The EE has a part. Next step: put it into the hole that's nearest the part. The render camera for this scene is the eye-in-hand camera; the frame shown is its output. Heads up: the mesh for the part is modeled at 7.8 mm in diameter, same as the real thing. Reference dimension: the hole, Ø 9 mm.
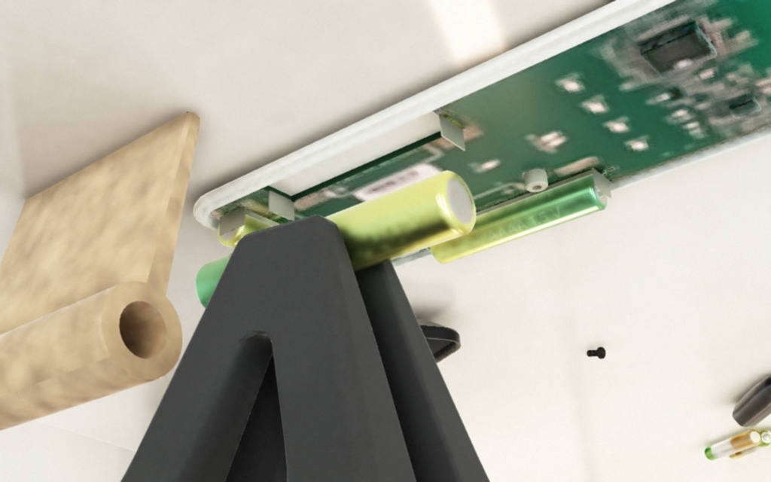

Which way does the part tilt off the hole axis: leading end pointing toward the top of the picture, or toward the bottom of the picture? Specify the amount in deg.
up, 1°

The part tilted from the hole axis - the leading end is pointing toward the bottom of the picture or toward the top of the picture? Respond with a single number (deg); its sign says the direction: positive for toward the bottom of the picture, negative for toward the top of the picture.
-1

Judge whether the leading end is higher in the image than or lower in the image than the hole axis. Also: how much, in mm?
higher, 1.7 mm

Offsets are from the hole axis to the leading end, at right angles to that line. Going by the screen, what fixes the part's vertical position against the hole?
Bring it lower

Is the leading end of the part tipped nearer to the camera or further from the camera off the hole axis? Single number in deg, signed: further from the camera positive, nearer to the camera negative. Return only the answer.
0

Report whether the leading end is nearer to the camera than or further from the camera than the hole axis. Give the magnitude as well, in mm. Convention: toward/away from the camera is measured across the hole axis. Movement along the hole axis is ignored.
nearer, 2.2 mm

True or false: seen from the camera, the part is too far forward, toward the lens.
True
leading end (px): (210, 291)
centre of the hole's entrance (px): (143, 329)
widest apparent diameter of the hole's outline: 59 px
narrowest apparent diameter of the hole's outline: 45 px
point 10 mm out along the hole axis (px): (188, 312)
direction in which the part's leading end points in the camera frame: [-0.80, 0.28, 0.53]
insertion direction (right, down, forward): [-0.79, 0.30, 0.53]
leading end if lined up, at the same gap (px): (225, 299)
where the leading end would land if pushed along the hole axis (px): (128, 323)
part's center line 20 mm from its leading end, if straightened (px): (318, 249)
